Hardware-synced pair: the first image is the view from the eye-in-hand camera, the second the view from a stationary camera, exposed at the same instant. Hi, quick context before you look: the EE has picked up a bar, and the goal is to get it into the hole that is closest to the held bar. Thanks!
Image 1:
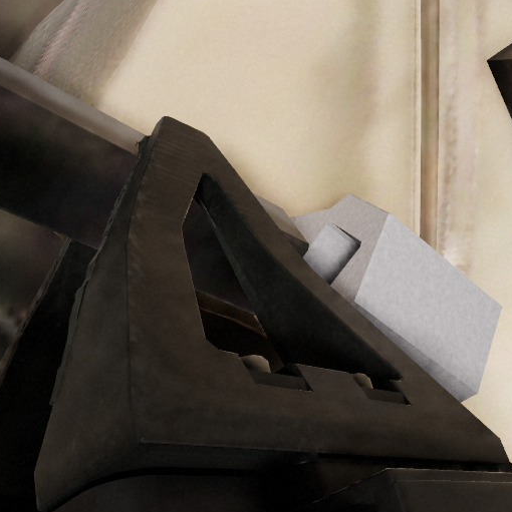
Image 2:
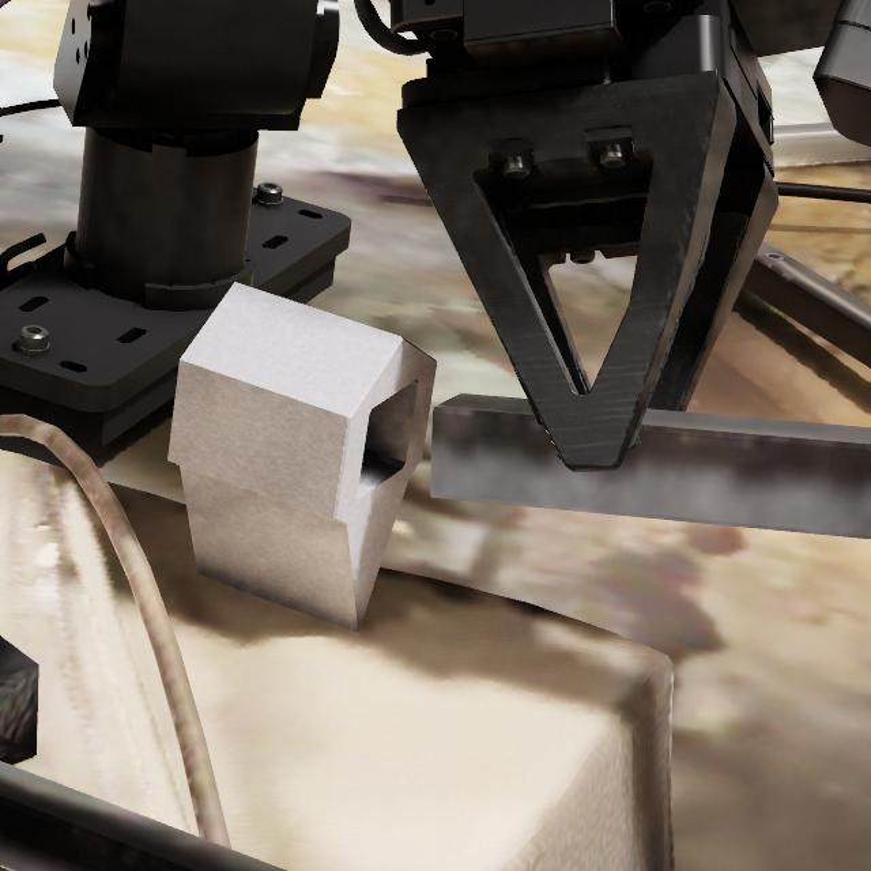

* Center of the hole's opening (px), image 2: (387, 439)
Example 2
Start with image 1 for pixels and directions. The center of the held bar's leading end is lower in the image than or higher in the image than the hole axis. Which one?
Lower
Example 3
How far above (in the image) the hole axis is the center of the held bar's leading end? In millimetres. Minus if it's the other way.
-5.2
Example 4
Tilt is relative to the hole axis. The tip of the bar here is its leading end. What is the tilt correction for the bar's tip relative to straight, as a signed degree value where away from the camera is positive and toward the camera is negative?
-10°
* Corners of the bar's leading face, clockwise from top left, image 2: (432, 407), (462, 392), (459, 480), (429, 498)
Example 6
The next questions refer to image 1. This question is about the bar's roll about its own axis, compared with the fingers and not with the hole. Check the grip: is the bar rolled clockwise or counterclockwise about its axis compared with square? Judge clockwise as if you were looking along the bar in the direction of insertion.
Counterclockwise
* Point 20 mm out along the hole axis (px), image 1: (255, 222)
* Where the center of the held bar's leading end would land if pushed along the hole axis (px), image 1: (304, 286)
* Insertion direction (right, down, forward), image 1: [0.75, 0.55, 0.36]
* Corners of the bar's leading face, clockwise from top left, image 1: (281, 206), (310, 246), (257, 318), (233, 272)
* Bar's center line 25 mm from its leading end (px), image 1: (183, 219)
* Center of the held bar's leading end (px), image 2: (446, 444)
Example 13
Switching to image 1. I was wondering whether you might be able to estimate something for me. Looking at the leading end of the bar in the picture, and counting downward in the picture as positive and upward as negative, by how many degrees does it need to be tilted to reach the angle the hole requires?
+9°
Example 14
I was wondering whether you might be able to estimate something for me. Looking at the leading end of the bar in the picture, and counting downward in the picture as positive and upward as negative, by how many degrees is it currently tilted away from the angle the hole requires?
-9°
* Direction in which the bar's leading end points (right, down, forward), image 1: [0.77, 0.38, 0.52]
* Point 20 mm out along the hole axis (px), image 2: (470, 467)
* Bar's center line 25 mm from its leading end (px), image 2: (558, 454)
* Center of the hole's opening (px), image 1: (316, 268)
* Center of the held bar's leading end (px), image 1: (269, 260)
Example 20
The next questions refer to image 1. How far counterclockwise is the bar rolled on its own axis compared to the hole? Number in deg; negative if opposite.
-10
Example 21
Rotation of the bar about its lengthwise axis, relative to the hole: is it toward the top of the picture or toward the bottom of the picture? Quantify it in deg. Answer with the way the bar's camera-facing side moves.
10° down
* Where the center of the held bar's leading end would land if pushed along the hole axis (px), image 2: (399, 428)
